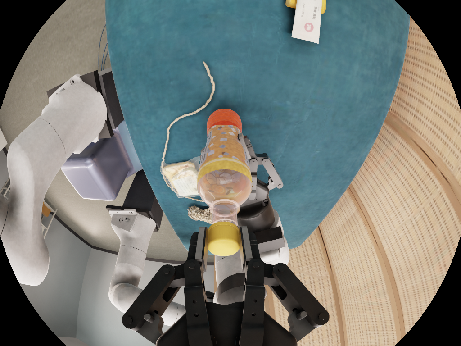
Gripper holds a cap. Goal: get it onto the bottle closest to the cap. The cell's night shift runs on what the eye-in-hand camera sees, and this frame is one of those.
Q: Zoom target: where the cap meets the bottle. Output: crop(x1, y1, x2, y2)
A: crop(180, 180, 280, 280)
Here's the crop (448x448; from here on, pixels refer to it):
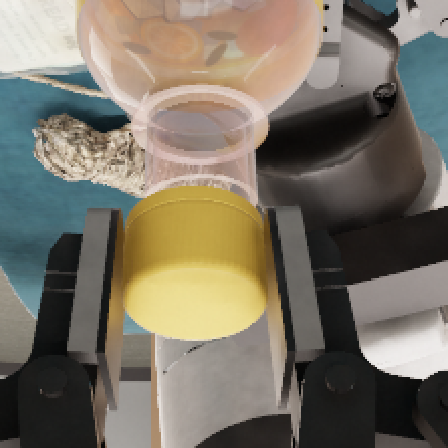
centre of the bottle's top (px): [201, 202]
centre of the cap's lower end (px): [194, 231]
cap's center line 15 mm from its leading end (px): [194, 285]
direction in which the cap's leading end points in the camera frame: [-0.03, -0.50, 0.86]
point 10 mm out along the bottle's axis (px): [202, 242]
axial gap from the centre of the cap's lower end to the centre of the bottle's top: 6.0 mm
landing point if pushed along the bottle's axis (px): [194, 207]
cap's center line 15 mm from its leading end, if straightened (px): [196, 293]

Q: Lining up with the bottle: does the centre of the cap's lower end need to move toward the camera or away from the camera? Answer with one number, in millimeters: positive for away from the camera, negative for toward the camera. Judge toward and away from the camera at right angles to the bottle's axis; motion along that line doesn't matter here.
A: -2.6

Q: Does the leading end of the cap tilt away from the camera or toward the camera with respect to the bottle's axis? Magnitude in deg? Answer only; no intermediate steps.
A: 14° away
